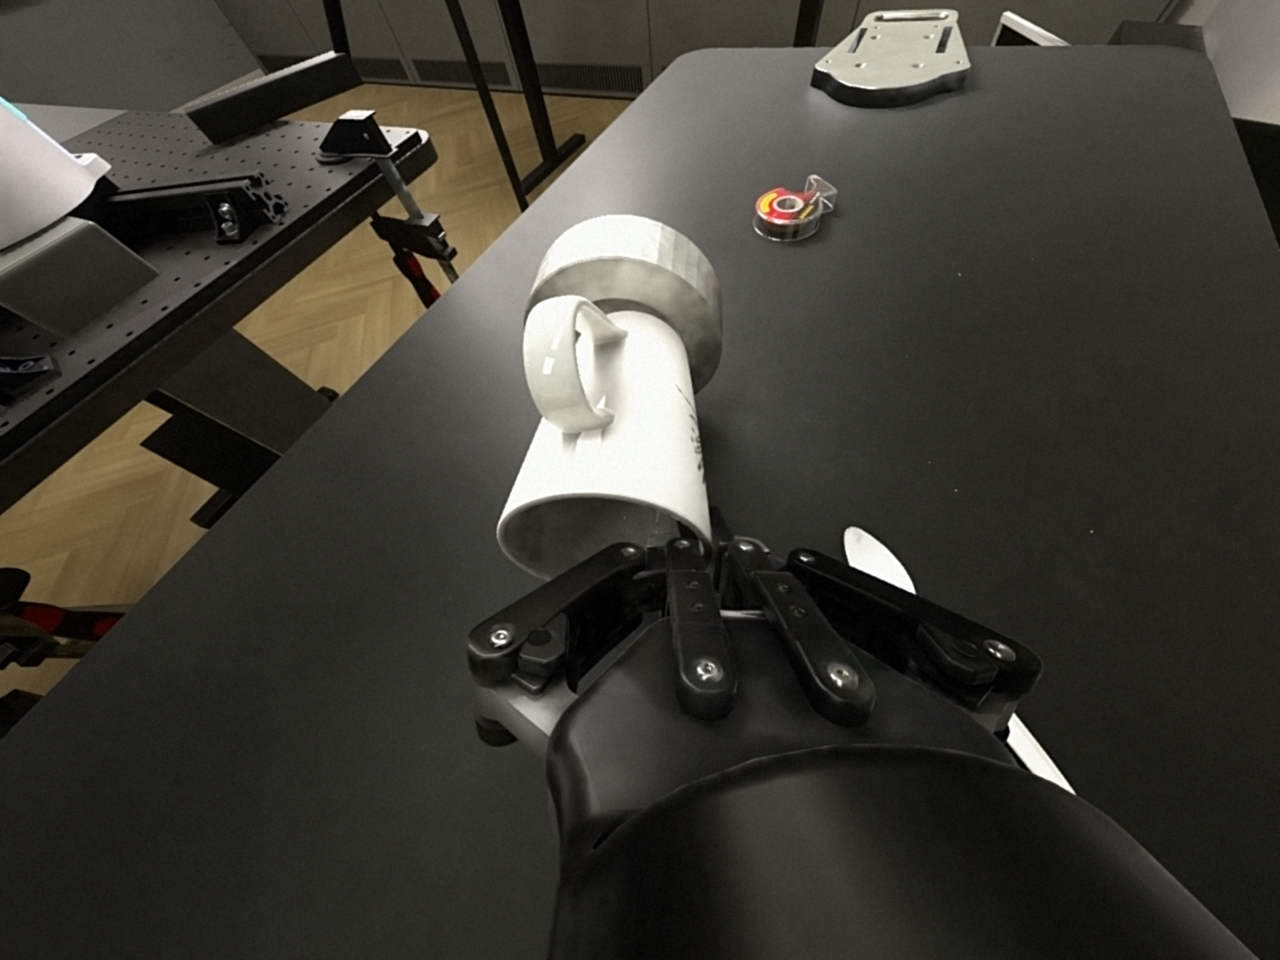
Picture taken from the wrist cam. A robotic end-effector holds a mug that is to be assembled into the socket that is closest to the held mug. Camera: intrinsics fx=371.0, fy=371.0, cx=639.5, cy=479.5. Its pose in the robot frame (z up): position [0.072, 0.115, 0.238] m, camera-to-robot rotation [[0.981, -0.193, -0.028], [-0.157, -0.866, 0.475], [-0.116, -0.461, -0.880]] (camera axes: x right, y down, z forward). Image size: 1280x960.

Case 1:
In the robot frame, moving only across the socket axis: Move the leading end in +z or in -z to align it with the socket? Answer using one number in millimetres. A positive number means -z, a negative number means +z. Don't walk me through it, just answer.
0

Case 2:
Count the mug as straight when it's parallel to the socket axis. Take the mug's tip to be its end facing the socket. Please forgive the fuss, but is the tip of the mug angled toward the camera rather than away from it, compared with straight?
No

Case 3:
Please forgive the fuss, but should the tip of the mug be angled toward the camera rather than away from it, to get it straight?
Yes

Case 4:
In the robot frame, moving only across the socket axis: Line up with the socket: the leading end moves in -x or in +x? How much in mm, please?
-x, 6 mm

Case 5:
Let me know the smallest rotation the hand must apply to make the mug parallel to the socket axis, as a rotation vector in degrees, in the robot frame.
[10, -3, -3]

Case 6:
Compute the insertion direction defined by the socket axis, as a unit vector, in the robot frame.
[0.26, 0.97, 0.00]

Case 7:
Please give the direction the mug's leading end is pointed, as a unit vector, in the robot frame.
[0.20, 0.96, -0.18]

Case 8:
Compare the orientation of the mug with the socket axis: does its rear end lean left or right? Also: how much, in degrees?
0°

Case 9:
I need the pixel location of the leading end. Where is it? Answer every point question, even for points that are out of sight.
(630, 364)

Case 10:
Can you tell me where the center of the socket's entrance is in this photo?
(622, 352)

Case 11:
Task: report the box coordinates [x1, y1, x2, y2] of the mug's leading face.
[574, 310, 687, 408]

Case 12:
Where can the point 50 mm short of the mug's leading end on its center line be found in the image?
(623, 421)

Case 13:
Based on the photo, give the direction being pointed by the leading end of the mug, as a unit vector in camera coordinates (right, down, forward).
[0.07, -0.79, 0.61]

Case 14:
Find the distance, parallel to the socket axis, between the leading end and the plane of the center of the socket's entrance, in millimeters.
10 mm

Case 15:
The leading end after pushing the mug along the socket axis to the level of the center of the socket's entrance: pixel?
(632, 352)

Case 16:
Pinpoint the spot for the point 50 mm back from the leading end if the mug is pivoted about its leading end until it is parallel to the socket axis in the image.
(620, 432)
